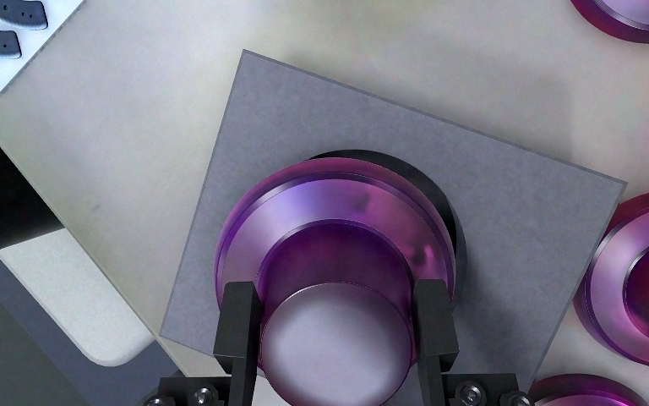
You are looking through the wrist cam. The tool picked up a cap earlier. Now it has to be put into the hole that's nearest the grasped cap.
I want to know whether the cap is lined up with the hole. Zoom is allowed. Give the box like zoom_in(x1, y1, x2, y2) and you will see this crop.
zoom_in(170, 26, 550, 406)
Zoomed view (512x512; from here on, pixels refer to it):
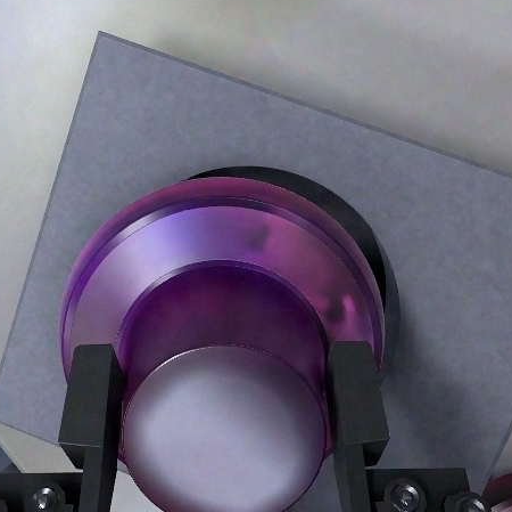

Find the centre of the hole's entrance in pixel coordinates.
(246, 316)

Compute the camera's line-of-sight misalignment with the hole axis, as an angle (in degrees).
16.6°

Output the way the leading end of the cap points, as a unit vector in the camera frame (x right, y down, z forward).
[0.01, -0.24, 0.97]

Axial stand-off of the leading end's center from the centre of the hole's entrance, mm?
18.1 mm

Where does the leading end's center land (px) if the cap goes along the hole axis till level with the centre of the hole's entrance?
(228, 318)

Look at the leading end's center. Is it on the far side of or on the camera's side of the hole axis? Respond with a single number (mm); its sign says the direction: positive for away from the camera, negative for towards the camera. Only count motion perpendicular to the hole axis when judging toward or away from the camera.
2.1

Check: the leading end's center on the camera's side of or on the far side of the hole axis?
Far side

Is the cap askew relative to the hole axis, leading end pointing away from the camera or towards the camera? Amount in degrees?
Towards, 2.0°

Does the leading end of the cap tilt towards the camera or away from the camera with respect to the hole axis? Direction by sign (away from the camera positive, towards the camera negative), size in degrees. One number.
-2.0

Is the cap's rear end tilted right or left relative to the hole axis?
Right

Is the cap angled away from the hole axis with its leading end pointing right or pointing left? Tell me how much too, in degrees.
Left, 8.1°
